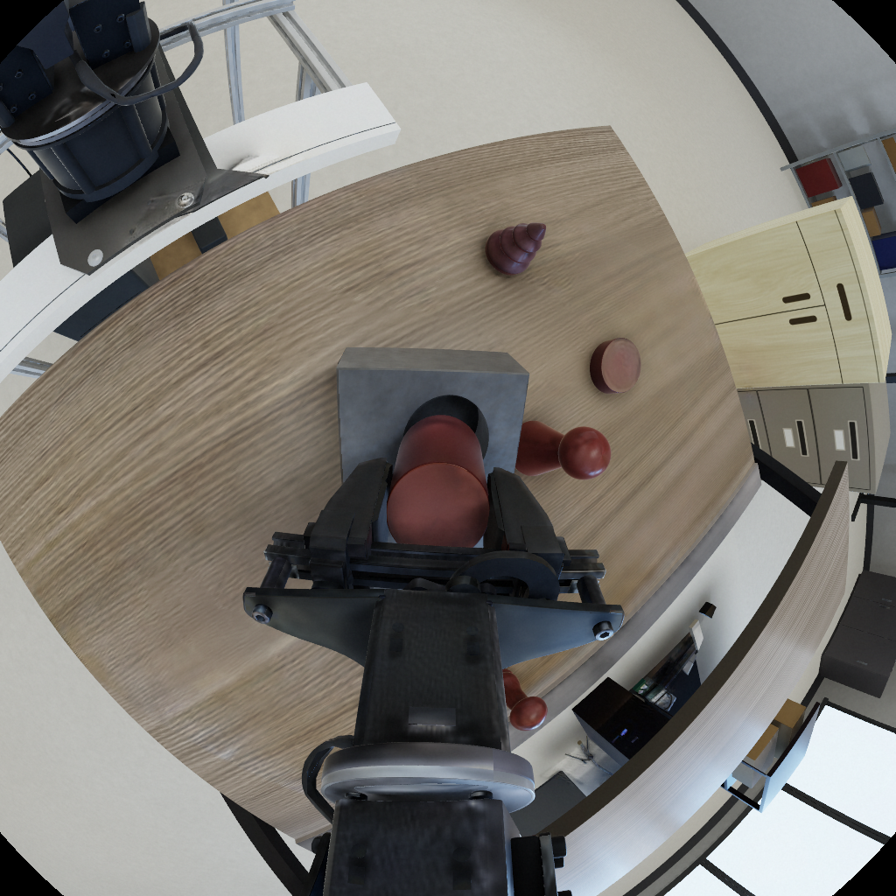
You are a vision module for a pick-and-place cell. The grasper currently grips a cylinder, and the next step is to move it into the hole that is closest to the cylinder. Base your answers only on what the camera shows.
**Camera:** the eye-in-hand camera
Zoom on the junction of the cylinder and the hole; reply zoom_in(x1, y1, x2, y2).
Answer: zoom_in(330, 320, 550, 540)
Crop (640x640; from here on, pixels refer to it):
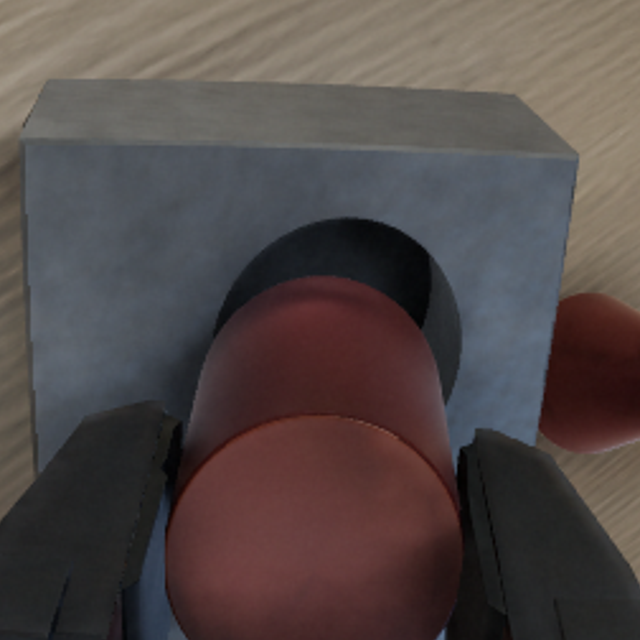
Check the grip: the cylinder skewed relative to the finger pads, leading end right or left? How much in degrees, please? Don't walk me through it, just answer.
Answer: Left, 1°
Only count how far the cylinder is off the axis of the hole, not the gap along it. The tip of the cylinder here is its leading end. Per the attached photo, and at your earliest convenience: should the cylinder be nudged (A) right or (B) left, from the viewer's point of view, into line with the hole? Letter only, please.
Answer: A
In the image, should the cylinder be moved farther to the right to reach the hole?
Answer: Yes
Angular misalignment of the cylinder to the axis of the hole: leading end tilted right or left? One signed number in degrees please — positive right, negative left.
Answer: 6
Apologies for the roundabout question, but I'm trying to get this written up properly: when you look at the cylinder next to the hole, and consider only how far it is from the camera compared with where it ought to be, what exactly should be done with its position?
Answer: Move it closer to the camera
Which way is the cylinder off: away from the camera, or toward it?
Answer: away
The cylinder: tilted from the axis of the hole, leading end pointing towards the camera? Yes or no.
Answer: No
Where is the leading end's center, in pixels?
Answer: (318, 407)
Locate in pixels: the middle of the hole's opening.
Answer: (337, 357)
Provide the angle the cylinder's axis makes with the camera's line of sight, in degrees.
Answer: 28°
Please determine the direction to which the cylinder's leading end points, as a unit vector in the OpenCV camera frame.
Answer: [-0.02, -0.44, 0.90]
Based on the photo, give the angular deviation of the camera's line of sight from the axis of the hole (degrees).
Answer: 27°
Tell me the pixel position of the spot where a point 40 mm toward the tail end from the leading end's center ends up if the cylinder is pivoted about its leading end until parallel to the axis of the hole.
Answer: (355, 571)
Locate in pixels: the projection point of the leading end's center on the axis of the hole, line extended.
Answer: (339, 363)
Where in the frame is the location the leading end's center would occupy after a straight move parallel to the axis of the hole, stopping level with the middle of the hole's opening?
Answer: (317, 400)
